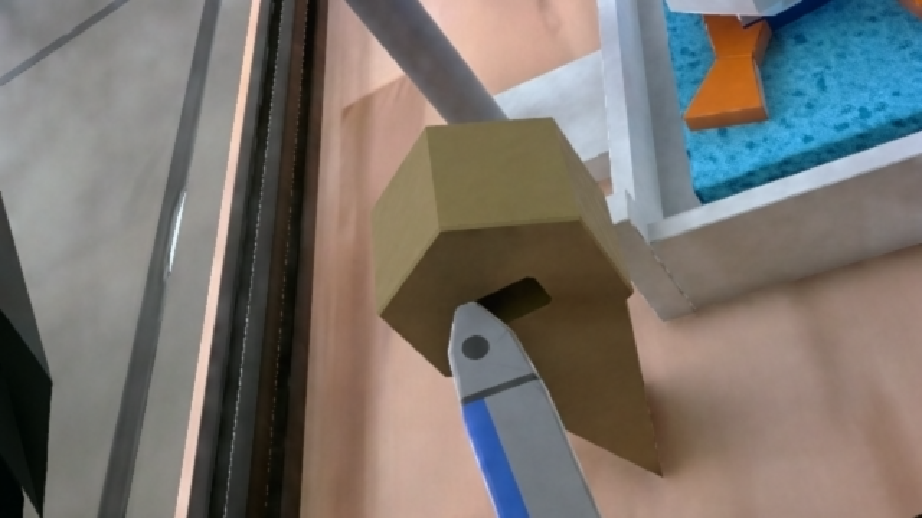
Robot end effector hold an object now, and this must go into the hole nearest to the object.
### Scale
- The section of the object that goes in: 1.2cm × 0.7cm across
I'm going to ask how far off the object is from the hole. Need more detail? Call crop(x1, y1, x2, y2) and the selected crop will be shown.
crop(280, 138, 660, 518)
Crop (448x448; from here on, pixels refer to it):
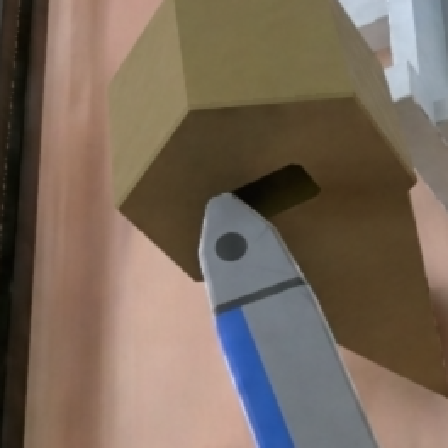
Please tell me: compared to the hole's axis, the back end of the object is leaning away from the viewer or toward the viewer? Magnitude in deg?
away, 8 degrees
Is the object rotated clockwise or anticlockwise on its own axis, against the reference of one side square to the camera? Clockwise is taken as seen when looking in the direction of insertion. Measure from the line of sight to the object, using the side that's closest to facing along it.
clockwise
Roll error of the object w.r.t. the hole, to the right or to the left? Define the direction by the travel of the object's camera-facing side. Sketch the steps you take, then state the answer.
Across its leading end, its midline runs from (205, 212) to (238, 200)
Matched to the hole, that would run from (207, 215) to (236, 197)
So it's rolled about 21° to the right
Final answer: right
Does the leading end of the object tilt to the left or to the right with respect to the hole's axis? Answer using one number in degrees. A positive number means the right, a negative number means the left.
-11
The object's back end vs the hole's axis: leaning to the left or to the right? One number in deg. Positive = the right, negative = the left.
+11
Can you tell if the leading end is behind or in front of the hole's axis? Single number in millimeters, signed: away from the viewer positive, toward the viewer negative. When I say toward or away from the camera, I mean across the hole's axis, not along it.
-3.1
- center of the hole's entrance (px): (268, 196)
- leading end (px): (221, 206)
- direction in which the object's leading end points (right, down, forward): [-0.31, -0.76, 0.57]
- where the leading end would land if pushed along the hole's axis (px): (219, 189)
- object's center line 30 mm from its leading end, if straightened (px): (251, 413)
